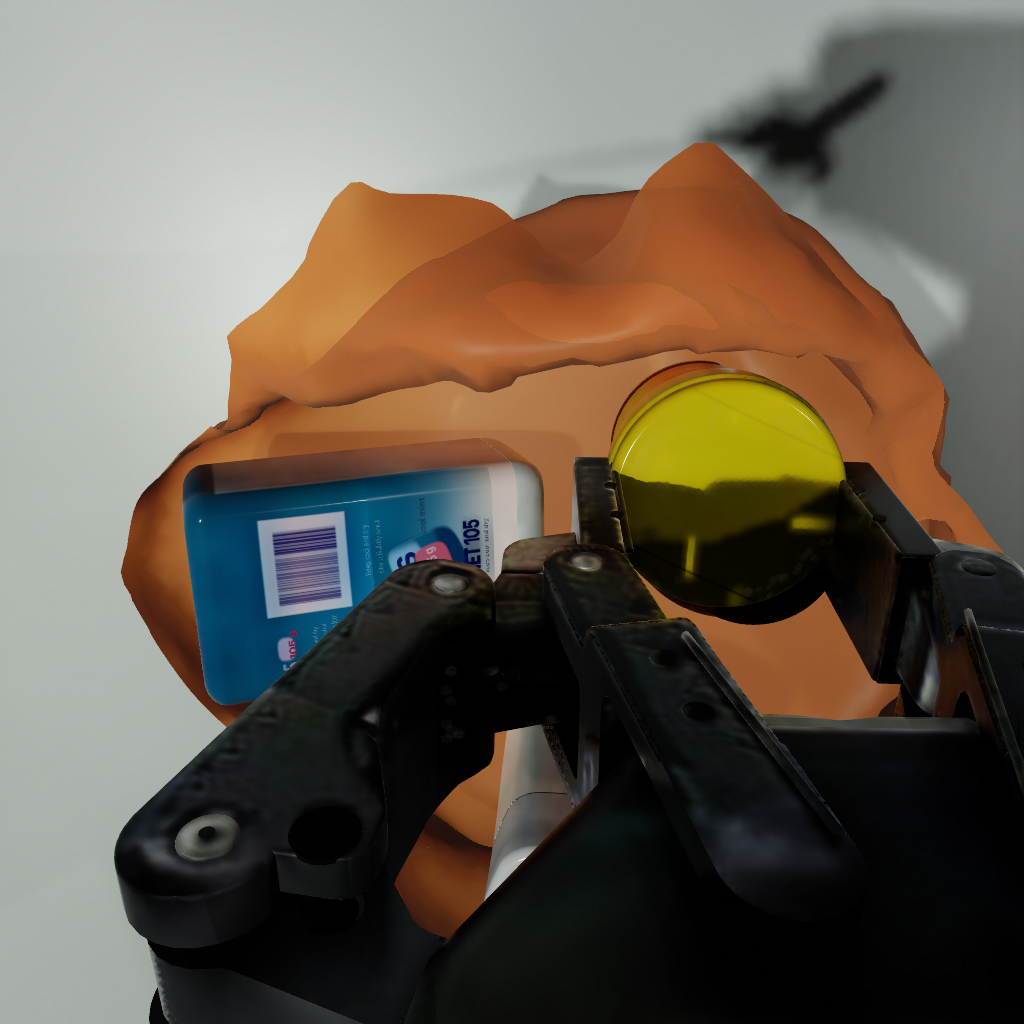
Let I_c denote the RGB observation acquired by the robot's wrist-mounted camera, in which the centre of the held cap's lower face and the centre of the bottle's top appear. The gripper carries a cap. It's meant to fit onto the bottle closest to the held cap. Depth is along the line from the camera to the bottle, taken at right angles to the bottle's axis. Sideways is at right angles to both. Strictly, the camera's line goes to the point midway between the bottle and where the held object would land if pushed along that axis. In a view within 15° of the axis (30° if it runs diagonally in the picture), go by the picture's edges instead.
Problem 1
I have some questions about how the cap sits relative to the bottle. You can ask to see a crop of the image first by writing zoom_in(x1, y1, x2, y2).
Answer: zoom_in(380, 270, 940, 830)
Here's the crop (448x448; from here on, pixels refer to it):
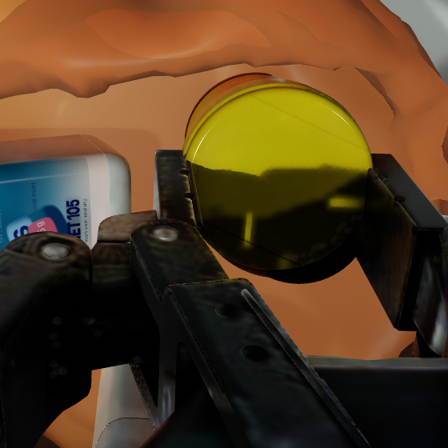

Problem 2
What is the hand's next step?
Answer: Move the cap 18 mm to the far side. Then guide it straight on.

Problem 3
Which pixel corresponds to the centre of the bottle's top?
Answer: (301, 221)

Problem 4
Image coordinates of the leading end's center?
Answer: (268, 166)

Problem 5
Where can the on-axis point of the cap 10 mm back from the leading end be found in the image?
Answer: (274, 177)

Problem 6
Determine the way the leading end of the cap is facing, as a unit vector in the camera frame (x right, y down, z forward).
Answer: [0.06, -0.28, 0.96]

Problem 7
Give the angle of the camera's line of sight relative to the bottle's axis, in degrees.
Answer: 20 degrees

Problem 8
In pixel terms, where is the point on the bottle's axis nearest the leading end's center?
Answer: (307, 231)

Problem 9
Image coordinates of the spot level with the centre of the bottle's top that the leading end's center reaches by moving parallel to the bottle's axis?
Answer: (263, 158)
